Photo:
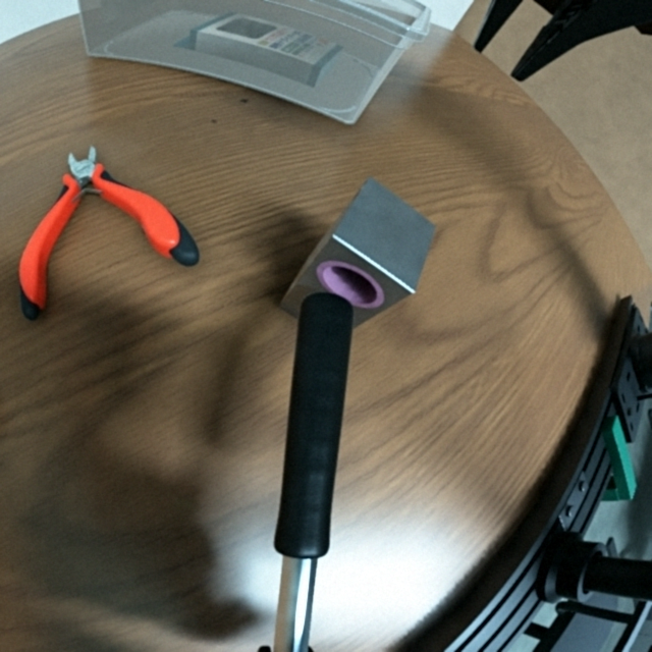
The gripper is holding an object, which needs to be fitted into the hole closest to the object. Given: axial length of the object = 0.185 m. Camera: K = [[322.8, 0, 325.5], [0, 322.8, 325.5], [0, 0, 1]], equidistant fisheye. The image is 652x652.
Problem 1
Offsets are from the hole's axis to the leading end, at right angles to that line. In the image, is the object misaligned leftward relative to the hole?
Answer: Yes

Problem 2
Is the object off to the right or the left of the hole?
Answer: It's off to the left.

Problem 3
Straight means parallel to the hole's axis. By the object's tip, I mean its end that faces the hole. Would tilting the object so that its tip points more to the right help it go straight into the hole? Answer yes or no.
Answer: yes

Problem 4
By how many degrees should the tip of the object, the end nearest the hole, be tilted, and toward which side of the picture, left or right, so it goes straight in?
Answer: 18.2° to the right

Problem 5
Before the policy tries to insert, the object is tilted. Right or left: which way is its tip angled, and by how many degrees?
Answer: Left, 18.2 degrees

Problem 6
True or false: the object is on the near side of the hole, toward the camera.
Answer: False

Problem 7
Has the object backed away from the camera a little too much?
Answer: Yes

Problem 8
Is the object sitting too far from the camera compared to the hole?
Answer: Yes
